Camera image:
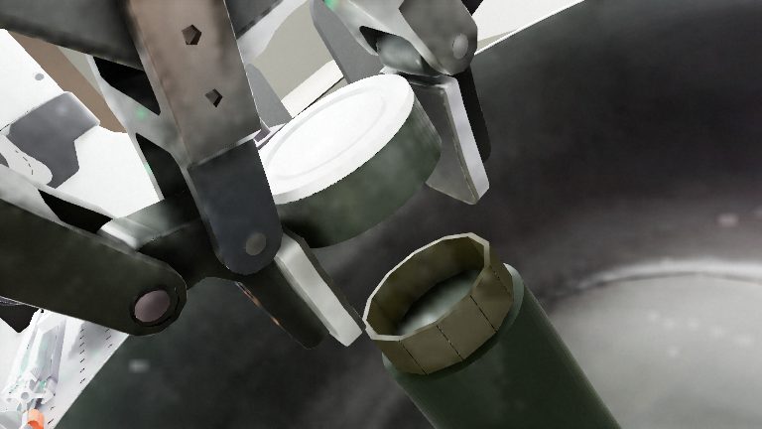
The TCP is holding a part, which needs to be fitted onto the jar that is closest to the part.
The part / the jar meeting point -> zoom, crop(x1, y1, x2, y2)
crop(290, 40, 660, 410)
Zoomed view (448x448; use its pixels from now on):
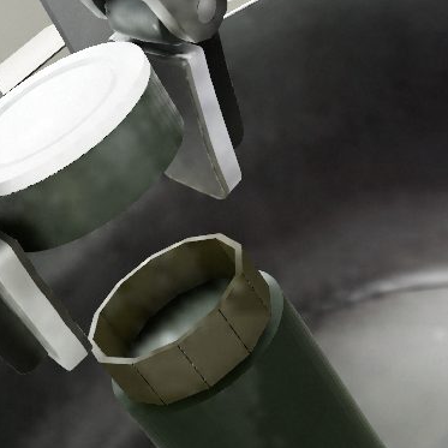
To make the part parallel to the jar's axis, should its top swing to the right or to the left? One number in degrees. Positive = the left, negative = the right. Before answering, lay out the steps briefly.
Lower end at (86, 173)
10 mm back along its center line: (56, 131)
If it were straight, that would be at (54, 130)
The difference has a component of 1.3 px to the right
At about 5.66 px/mm, that's 1.3 / 5.66 = 0.2 mm
Its top leans asin(0.2 / 10) = 1° that way, so its lower end points to the left
Answer: 1
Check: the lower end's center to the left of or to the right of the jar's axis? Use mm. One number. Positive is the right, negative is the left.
2.5
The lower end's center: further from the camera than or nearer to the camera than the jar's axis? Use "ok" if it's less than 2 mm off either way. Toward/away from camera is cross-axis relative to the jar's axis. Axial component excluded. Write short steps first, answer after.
Lower end at (86, 173), jar at (162, 294)
Gap along the axis ≈ 28.8 mm
Pushed straight on, it lands at (171, 286)
Its miss has a component of 0.3 px further from the camera
Scale that way ≈ 2.4 px/mm
Offset = 0.3 / 2.4 = 0.1 mm
Answer: ok
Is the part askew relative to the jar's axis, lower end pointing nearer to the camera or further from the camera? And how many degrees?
further, 8 deg
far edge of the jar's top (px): (139, 262)
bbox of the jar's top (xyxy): [87, 232, 242, 364]
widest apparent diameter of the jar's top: 184 px
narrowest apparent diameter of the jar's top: 87 px
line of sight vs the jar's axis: 62 deg
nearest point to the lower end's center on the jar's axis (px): (76, 182)
